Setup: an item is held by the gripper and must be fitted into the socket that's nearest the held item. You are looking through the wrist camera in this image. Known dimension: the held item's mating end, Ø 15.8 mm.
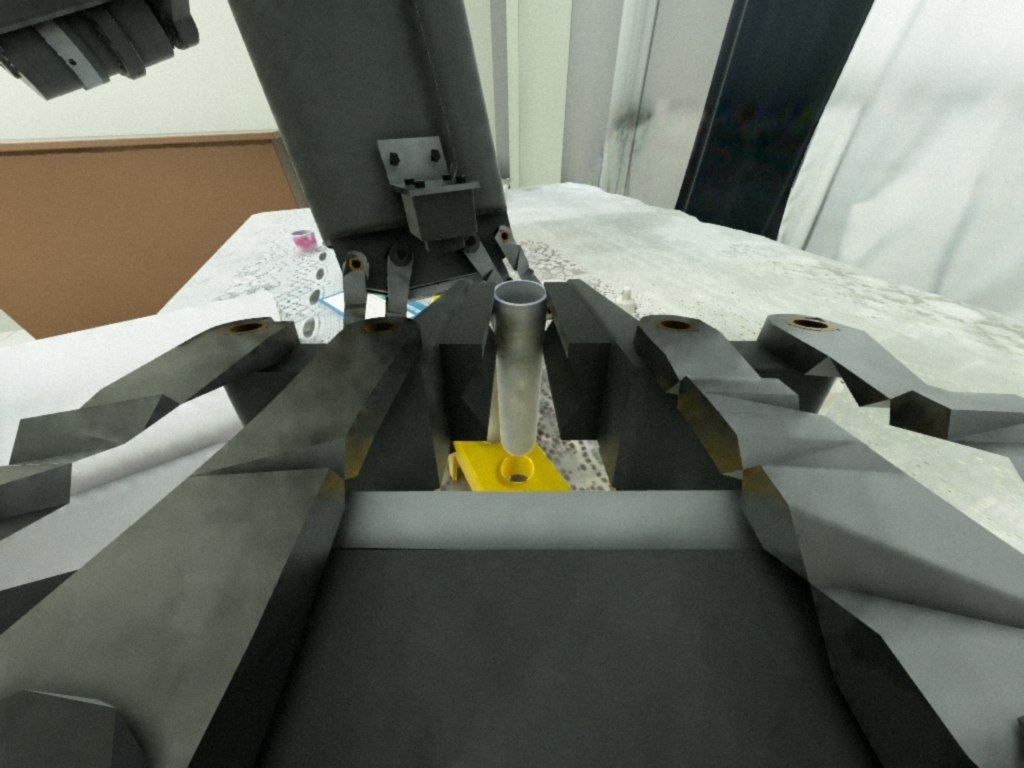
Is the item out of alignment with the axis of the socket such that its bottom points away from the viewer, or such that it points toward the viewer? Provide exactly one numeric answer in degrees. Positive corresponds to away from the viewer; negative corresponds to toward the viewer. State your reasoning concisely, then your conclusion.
Bottom at x=518, y=446
50 mm back along its center line: x=519, y=360
If it were straight, that would be at x=517, y=357
The difference has a component of 2.5 px toward the viewer
At about 1.66 px/mm, that's 2.5 / 1.66 = 1.5 mm
Its tail end leans asin(1.5 / 50) = 2° that way, so its bottom points away from the viewer
Answer: 2
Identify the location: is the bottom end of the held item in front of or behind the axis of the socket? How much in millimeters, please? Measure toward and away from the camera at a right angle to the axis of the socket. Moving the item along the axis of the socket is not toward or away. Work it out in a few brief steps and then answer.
Bottom at x=518, y=446, socket at x=517, y=467
Gap along the axis ≈ 19.7 mm
Pushed straight in, it lands at x=518, y=471
Its miss has a component of 3.5 px toward the viewer
Scale that way ≈ 1.7 px/mm
Offset = 3.5 / 1.7 = 2.1 mm
Answer: 2.1 mm in front
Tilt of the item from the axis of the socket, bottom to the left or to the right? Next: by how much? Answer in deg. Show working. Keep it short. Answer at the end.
Bottom at x=518, y=446
50 mm back along its center line: x=519, y=360
If it were straight, that would be at x=517, y=357
The difference has a component of 2.4 px to the right
At about 2.8 px/mm, that's 2.4 / 2.8 = 0.9 mm
Its tail end leans asin(0.9 / 50) = 1° that way, so its bottom points to the left
Answer: 1° left
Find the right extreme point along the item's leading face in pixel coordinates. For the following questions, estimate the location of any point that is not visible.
x=532, y=446
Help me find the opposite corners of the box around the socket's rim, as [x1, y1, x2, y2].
[501, 455, 533, 481]
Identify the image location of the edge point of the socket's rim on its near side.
x=517, y=481
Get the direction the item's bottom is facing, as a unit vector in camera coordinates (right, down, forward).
[0.00, 0.74, 0.67]
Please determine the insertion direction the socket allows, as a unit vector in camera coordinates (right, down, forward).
[0.02, 0.76, 0.65]
